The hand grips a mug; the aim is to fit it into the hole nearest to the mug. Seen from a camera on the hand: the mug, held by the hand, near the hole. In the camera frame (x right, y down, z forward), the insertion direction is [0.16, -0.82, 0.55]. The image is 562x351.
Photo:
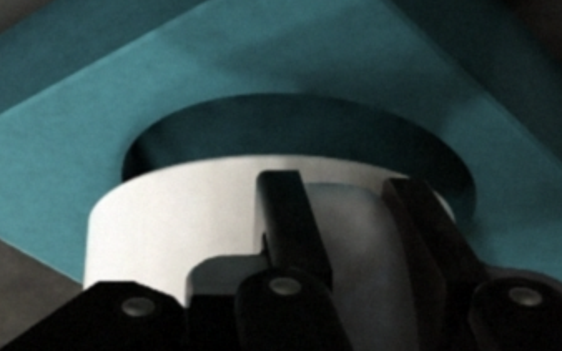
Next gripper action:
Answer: Swing the mug's rear end 6 degrees left and 9 degrees towards the camera, pivoting on its leading end. Shift the mug 6 mm right and 7 mm away from the camera. Then push it straight in.
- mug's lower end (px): (267, 228)
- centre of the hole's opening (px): (293, 198)
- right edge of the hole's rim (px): (473, 215)
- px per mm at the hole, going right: 4.1
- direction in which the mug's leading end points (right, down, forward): [0.04, -0.90, 0.43]
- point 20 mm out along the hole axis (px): (287, 270)
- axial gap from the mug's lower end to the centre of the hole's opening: 13 mm
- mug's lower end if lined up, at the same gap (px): (289, 243)
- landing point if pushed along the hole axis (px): (271, 182)
